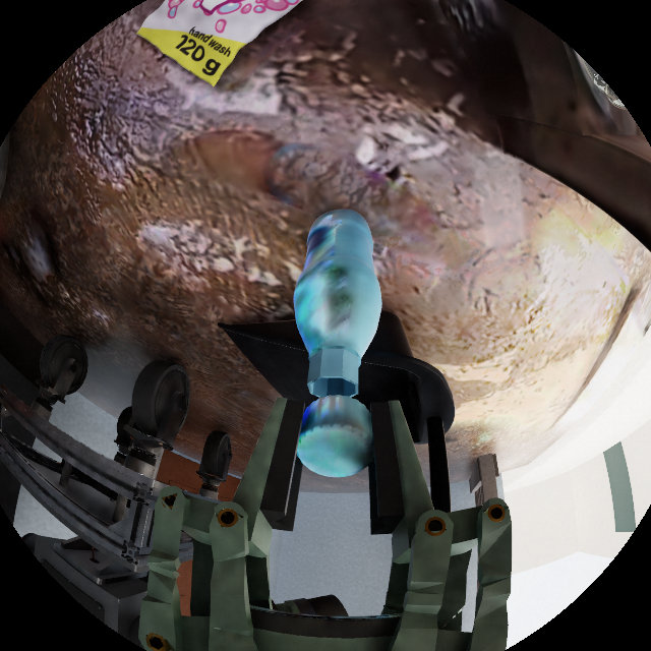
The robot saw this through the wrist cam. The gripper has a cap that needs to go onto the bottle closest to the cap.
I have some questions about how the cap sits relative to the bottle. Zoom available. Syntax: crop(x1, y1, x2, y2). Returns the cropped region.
crop(240, 330, 420, 510)
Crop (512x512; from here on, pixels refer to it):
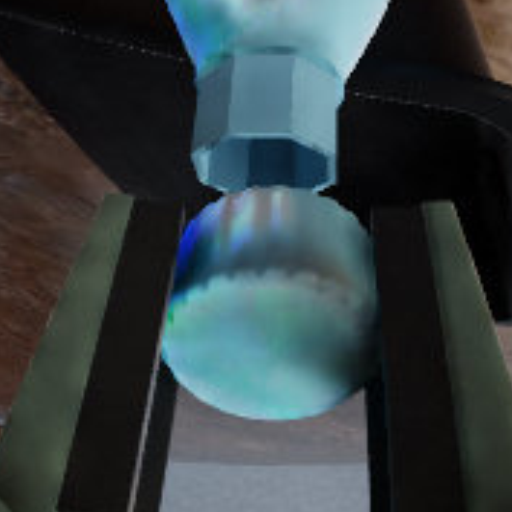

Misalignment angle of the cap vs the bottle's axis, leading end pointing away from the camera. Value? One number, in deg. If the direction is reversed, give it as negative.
31

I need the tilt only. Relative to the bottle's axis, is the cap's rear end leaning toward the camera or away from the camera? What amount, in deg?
31° toward

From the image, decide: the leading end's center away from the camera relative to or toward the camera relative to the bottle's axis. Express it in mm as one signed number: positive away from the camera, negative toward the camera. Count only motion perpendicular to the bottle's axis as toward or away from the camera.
-3

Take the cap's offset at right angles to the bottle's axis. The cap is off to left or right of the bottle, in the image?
Right
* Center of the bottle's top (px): (264, 169)
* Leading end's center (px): (275, 267)
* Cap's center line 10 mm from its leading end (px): (273, 309)
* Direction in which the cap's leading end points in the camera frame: [0.07, -0.28, 0.96]
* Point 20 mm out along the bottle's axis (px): (257, 276)
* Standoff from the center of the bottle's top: 20 mm
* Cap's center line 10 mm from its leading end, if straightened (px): (272, 327)
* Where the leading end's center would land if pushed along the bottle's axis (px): (281, 161)
